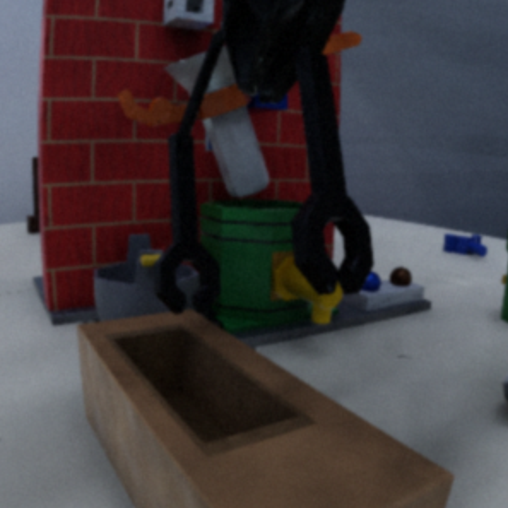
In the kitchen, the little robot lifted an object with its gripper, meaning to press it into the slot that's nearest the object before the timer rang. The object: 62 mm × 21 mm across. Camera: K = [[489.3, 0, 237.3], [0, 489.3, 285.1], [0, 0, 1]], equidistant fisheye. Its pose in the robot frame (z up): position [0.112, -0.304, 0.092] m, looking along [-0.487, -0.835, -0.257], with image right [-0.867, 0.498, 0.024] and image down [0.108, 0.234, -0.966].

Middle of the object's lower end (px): (251, 305)
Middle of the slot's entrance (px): (190, 372)
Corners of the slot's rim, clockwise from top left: (113, 339), (182, 328), (299, 415), (203, 443)
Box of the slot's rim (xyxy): [113, 328, 299, 443]
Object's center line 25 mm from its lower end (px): (244, 208)
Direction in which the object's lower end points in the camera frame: [0.07, 0.99, -0.09]
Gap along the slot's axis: 20 mm
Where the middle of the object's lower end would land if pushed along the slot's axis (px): (248, 376)

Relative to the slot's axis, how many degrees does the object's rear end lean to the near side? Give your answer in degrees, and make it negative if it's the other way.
-20

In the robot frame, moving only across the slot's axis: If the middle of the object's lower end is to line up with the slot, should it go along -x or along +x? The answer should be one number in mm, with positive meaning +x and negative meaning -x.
+13

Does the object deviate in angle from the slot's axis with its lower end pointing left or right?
Right

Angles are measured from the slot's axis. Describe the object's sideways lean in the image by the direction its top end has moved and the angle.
Left, 5°

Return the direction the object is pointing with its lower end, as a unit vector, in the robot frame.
[0.09, 0.34, -0.94]

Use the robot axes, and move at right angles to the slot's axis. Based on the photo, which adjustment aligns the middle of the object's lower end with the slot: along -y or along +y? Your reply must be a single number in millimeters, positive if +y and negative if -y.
-9

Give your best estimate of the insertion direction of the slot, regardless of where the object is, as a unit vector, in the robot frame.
[0.00, 0.00, -1.00]

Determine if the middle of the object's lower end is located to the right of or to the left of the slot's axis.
Right

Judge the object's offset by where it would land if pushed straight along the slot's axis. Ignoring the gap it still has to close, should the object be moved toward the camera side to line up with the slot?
No

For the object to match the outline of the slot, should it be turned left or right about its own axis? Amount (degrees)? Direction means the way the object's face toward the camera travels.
8 degrees left

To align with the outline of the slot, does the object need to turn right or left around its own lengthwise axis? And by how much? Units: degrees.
8 degrees left
